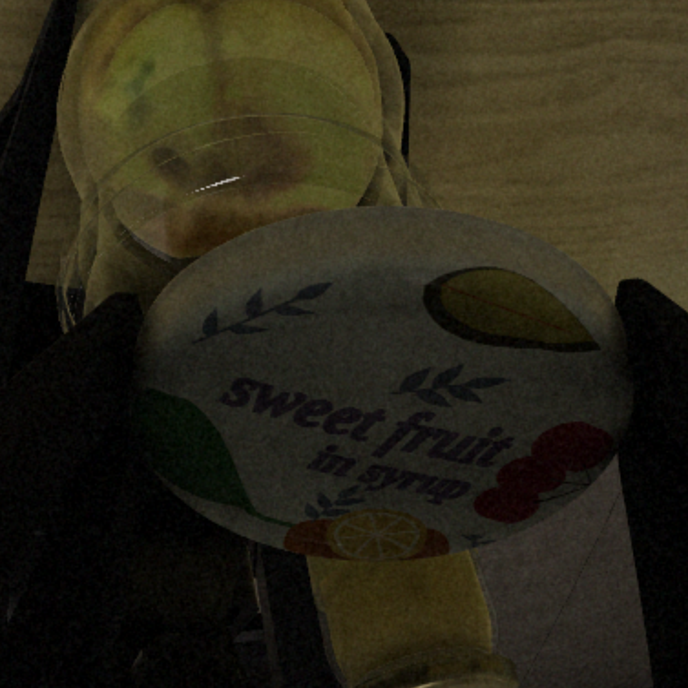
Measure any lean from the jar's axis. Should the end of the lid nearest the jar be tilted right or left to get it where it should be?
left
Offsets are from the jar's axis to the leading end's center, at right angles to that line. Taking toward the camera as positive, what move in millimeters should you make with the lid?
-1.3 mm
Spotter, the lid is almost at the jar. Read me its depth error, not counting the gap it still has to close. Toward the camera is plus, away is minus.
+1.3 mm
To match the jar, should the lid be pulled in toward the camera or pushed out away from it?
Pushed out
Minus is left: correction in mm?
-12.3 mm
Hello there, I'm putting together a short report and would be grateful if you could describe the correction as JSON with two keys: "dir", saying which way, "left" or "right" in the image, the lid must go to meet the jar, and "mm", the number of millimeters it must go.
{"dir": "left", "mm": 12.3}
